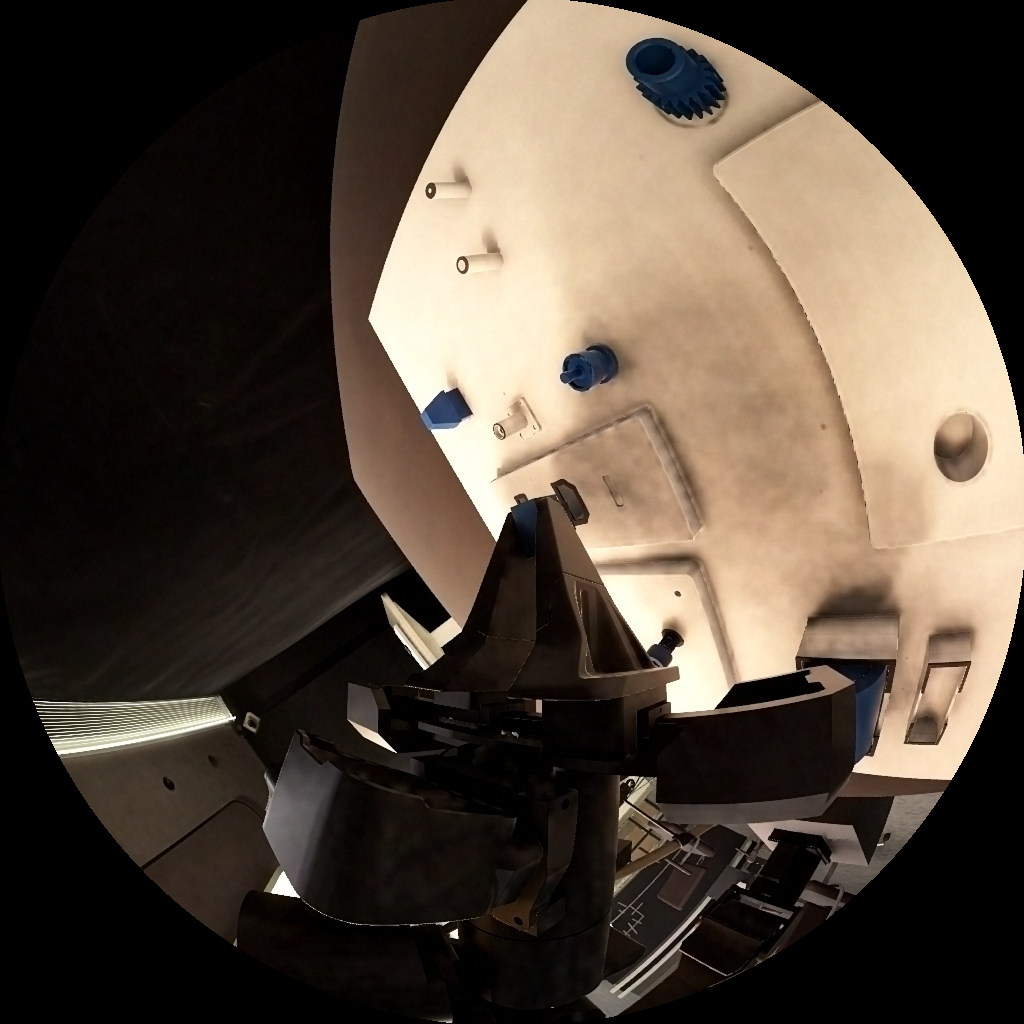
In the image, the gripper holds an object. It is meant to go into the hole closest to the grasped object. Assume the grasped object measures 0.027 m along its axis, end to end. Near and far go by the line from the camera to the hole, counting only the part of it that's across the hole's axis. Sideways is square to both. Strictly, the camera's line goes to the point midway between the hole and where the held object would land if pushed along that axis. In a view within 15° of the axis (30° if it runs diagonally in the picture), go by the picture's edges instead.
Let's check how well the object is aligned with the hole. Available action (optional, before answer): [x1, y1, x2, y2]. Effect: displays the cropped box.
[510, 460, 630, 580]
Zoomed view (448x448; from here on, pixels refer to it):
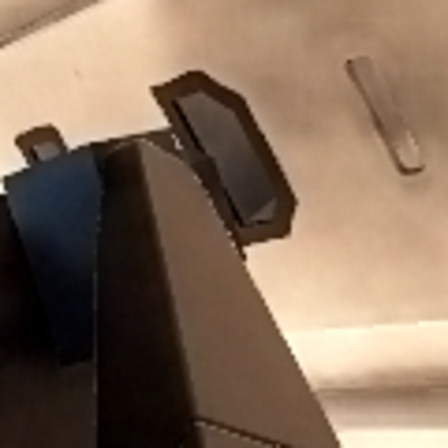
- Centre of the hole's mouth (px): [230, 159]
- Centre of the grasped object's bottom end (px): [202, 217]
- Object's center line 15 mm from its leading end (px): [136, 238]
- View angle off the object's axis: 30 deg
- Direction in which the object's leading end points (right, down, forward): [0.60, -0.14, 0.78]
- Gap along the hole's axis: 10 mm
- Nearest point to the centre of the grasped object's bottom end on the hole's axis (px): [179, 198]
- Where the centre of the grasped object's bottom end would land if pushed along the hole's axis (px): [252, 177]
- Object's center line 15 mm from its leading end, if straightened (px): [116, 286]
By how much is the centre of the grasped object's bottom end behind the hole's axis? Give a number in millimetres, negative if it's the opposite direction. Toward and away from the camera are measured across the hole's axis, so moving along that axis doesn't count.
-1
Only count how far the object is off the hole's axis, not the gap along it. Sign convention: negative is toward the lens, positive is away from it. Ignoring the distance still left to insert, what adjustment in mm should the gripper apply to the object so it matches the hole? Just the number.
1
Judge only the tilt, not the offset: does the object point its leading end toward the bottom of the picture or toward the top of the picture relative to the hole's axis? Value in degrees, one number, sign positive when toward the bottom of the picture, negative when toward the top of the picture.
+11
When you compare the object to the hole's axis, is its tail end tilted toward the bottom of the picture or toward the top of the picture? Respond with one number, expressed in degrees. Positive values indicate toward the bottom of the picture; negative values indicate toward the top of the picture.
-11
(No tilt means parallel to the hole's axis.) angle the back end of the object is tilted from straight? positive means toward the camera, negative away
+26°
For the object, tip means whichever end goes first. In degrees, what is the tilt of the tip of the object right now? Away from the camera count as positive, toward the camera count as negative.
+26°
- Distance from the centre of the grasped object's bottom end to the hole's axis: 4 mm
